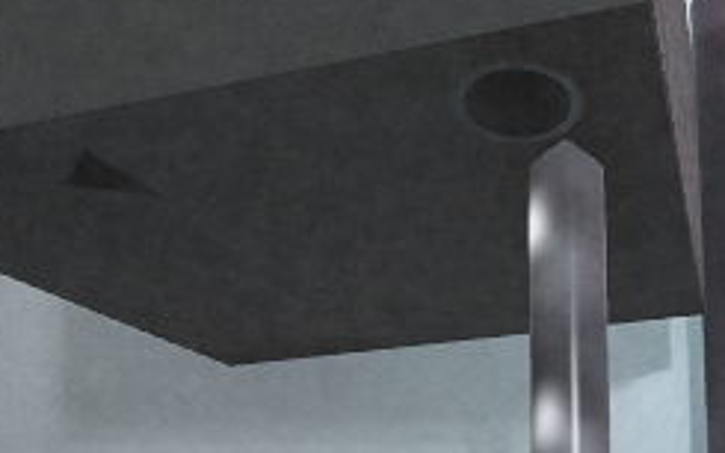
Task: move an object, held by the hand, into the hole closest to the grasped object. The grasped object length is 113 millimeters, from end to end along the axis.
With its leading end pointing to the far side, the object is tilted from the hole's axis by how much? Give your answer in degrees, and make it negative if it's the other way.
0

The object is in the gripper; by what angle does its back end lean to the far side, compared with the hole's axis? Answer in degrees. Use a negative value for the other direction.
0

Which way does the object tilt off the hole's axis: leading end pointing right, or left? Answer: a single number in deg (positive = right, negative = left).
+1

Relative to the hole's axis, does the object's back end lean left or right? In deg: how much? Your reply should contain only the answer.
left, 1 deg

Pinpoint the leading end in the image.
(565, 142)

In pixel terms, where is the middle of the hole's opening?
(517, 105)

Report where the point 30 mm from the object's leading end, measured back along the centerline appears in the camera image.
(570, 421)

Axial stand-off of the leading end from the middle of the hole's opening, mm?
3.8 mm

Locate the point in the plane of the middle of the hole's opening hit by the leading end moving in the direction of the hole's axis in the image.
(564, 108)
